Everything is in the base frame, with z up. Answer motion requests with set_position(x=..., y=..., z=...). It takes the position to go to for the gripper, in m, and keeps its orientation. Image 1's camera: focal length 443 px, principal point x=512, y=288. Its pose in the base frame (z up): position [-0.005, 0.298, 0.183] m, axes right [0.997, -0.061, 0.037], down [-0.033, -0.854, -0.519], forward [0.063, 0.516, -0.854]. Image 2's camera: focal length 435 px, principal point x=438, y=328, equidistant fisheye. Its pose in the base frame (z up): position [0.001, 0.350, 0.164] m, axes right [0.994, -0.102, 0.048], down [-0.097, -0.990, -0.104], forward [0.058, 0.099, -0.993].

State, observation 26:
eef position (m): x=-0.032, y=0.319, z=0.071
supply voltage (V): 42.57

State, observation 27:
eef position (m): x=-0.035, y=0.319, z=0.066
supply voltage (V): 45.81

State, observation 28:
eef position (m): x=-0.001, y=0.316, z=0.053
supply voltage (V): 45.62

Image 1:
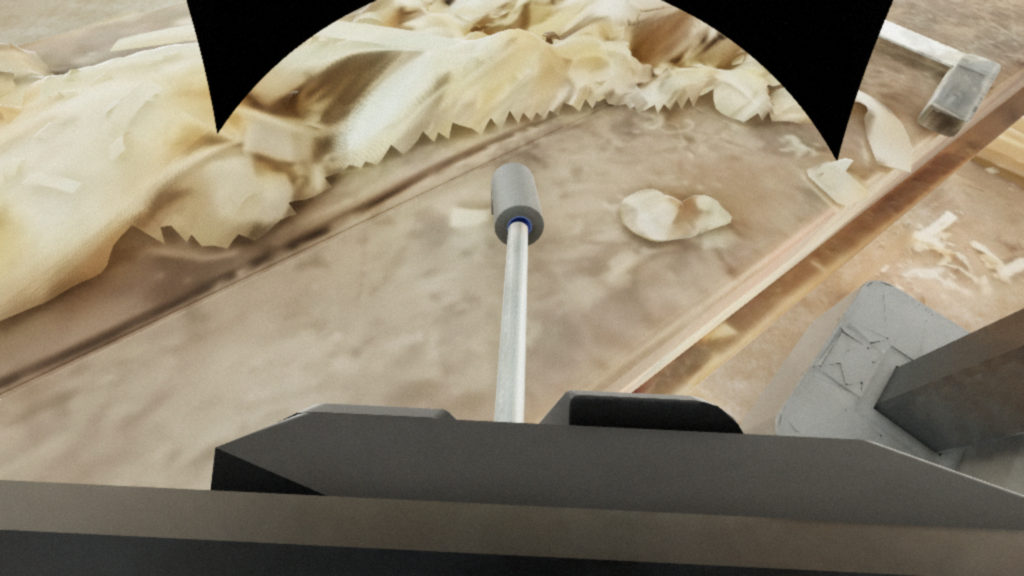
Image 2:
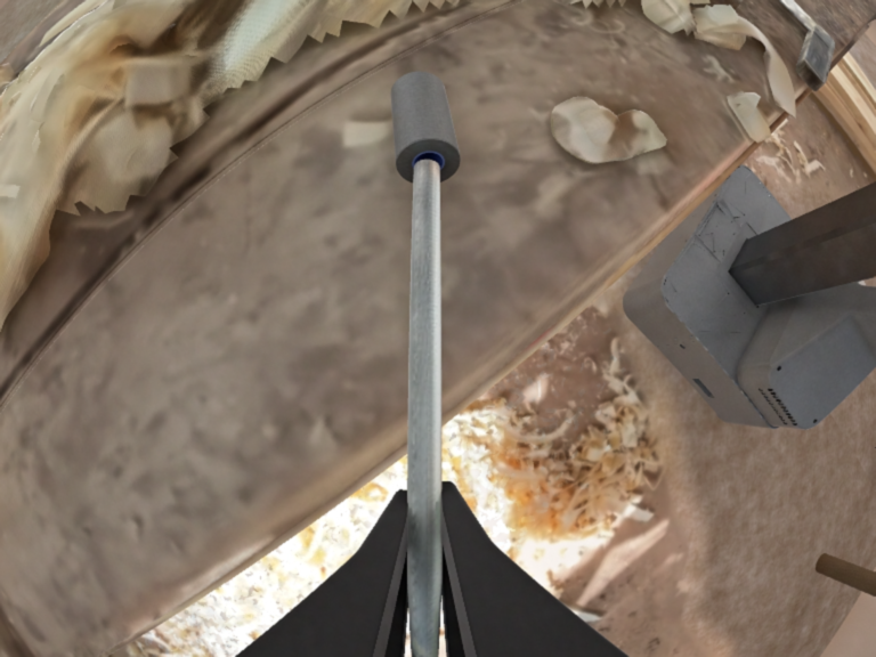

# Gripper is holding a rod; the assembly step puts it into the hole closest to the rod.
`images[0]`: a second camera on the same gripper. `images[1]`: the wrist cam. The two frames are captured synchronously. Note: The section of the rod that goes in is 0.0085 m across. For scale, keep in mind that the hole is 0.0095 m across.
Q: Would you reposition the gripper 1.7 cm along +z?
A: set_position(x=-0.001, y=0.316, z=0.070)

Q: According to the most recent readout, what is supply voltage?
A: 45.62 V

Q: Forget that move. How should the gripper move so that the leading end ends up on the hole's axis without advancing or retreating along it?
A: set_position(x=0.000, y=0.316, z=0.053)

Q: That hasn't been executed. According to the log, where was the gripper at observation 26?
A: x=-0.032, y=0.319, z=0.071
